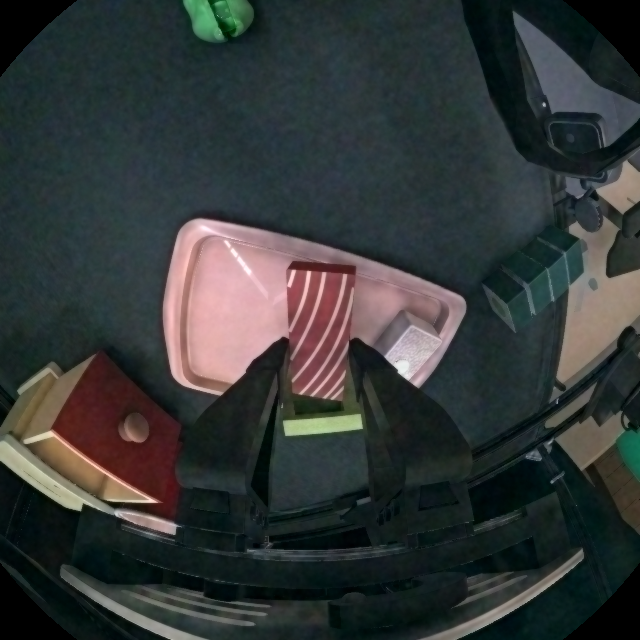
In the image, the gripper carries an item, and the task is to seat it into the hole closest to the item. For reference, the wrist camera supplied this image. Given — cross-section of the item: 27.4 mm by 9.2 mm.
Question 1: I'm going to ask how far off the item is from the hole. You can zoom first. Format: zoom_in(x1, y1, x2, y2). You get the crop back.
zoom_in(170, 210, 420, 460)
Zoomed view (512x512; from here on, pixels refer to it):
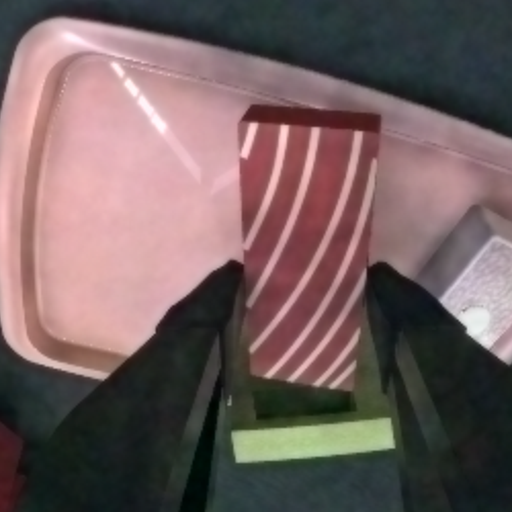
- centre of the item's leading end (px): [304, 371]
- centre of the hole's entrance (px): [304, 401]
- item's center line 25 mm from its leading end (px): [306, 302]
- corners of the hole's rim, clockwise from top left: [252, 390], [351, 382], [357, 411], [254, 420]
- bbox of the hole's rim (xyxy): [252, 382, 357, 420]
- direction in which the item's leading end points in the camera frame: [-0.02, 0.83, 0.56]
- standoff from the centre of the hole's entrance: 12 mm
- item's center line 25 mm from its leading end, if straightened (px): [303, 303]
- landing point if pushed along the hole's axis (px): [304, 399]
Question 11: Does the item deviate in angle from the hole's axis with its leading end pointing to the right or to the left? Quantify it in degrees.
1.3° left
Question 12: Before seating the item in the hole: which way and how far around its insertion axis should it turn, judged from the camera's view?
counterclockwise 16.1°
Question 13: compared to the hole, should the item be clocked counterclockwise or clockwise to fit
counterclockwise
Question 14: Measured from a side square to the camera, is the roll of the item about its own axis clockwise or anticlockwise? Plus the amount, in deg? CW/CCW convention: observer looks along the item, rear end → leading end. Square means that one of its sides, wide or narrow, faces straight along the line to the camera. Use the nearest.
8.8° clockwise
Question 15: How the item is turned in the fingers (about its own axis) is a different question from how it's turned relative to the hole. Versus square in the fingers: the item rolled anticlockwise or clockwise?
clockwise
